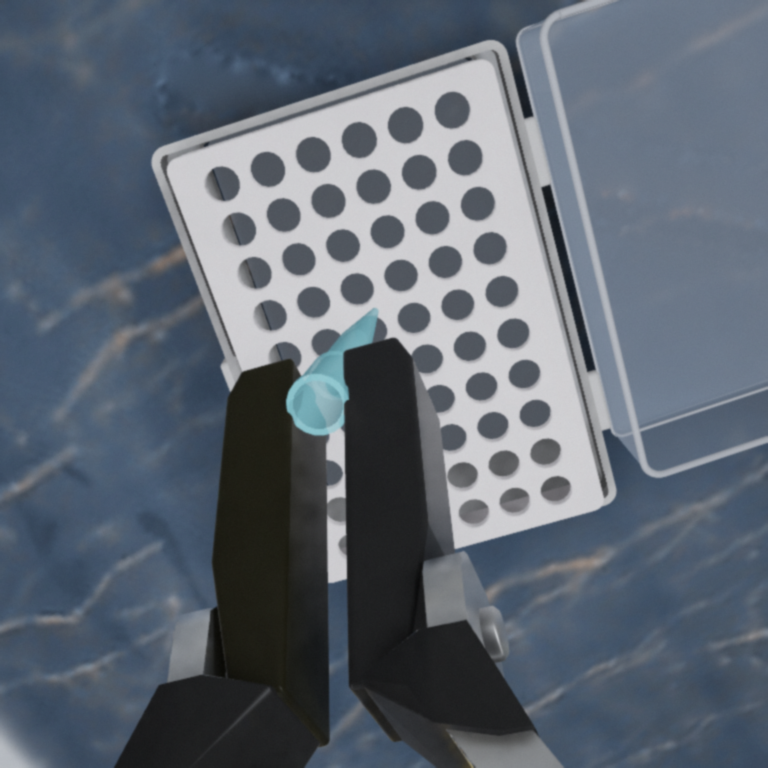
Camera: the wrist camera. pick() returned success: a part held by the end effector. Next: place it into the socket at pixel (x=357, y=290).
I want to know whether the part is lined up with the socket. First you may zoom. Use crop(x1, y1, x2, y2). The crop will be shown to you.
crop(300, 250, 430, 380)
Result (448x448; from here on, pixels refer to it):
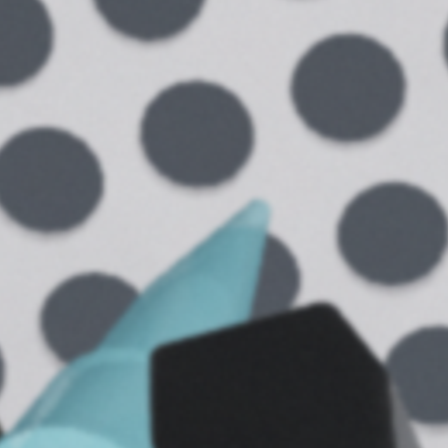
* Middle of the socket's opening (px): [196, 138]
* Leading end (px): [258, 211]
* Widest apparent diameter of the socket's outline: 116 px
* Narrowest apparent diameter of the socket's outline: 113 px
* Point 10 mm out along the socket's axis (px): [193, 174]
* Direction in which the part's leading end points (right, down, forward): [0.11, -0.27, 0.96]
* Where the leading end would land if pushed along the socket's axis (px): [259, 167]
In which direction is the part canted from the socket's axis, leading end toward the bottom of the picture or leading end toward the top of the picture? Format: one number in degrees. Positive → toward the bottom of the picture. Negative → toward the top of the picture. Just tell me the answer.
3
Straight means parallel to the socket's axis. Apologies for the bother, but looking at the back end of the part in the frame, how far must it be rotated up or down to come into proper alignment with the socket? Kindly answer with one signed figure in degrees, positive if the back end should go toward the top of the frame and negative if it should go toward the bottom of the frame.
-3°
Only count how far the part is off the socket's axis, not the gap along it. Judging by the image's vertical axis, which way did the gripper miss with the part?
Down
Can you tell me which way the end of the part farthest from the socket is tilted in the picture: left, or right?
Left
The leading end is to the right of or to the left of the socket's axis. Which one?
Right
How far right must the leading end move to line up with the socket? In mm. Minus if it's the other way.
-4.2
